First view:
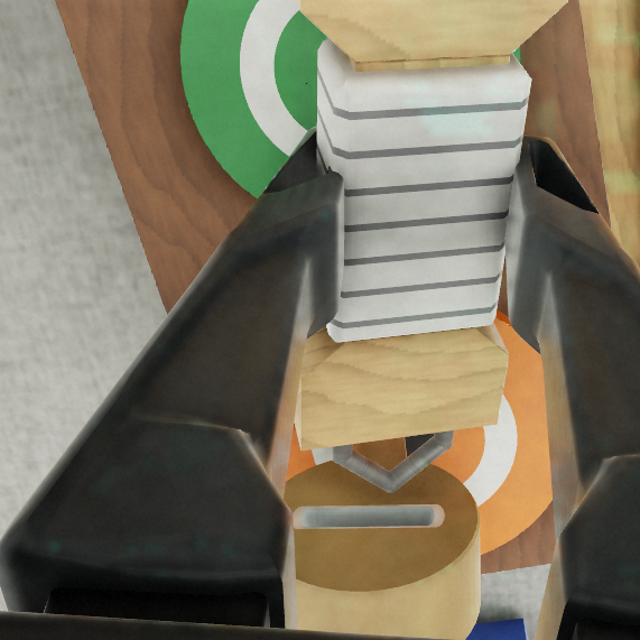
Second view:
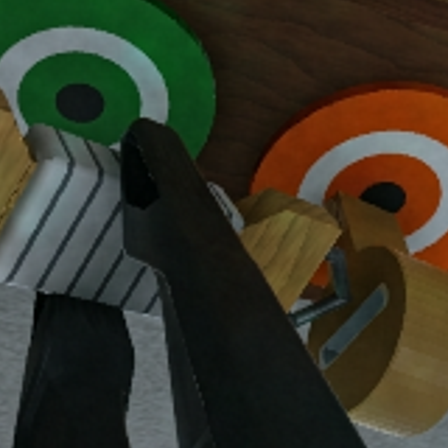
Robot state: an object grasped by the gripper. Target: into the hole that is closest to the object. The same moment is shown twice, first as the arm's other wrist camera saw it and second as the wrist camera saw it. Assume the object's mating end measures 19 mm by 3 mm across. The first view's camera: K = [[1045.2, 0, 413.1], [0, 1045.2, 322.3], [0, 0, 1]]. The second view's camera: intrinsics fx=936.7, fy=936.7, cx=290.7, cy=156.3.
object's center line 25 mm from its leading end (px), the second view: (254, 270)
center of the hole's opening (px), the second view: (352, 327)

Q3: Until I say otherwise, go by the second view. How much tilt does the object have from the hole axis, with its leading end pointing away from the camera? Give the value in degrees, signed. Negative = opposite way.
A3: +13

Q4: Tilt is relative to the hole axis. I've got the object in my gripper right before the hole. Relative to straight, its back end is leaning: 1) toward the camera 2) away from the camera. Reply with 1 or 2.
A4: 1
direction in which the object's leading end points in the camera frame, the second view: [0.74, 0.30, 0.60]
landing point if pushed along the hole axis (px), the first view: (390, 500)
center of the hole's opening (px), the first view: (367, 516)
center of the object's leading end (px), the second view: (349, 298)
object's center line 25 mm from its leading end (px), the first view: (399, 372)
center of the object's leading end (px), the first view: (389, 489)
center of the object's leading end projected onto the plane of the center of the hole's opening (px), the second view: (358, 301)
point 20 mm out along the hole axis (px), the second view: (266, 297)

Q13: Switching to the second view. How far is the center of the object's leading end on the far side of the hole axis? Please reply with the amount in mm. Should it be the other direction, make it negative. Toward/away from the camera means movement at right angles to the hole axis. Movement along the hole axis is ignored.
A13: +0.8

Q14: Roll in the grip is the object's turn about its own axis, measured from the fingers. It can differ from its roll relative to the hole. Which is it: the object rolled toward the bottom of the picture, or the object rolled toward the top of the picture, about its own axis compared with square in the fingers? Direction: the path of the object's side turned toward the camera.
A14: up
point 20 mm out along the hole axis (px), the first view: (360, 408)

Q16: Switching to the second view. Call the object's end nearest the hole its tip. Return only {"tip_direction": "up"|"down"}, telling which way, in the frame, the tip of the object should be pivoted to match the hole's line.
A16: {"tip_direction": "down"}

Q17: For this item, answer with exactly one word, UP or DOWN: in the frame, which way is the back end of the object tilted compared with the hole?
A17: DOWN

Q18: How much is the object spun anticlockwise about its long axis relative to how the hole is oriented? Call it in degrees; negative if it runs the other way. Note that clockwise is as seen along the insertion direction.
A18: +16

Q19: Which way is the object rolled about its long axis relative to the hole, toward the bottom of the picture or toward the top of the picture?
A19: up
